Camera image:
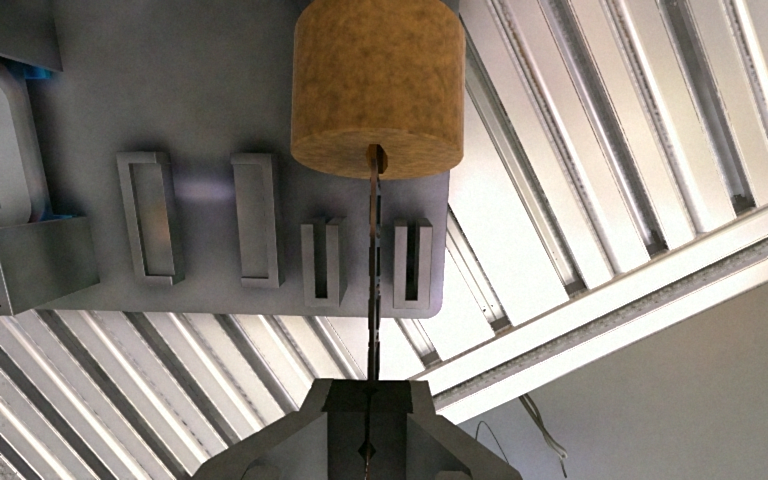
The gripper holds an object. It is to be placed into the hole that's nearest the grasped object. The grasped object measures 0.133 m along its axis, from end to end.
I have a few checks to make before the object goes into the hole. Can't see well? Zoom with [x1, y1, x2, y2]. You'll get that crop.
[160, 60, 560, 460]
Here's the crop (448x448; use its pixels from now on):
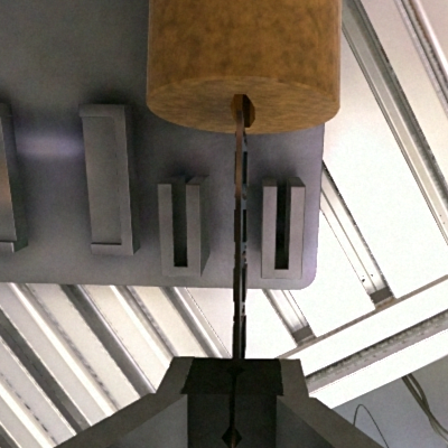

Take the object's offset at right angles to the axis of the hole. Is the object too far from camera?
No

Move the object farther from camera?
Yes

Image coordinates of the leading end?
[242, 127]

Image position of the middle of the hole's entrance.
[243, 113]

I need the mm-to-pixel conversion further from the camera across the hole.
1.0

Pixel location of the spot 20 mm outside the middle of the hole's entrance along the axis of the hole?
[241, 183]

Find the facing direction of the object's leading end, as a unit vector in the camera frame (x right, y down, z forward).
[0.01, -1.00, 0.05]

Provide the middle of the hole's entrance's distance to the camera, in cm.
10.5 cm

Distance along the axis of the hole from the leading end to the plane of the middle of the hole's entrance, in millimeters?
4 mm

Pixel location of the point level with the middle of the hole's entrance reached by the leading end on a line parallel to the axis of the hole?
[243, 110]
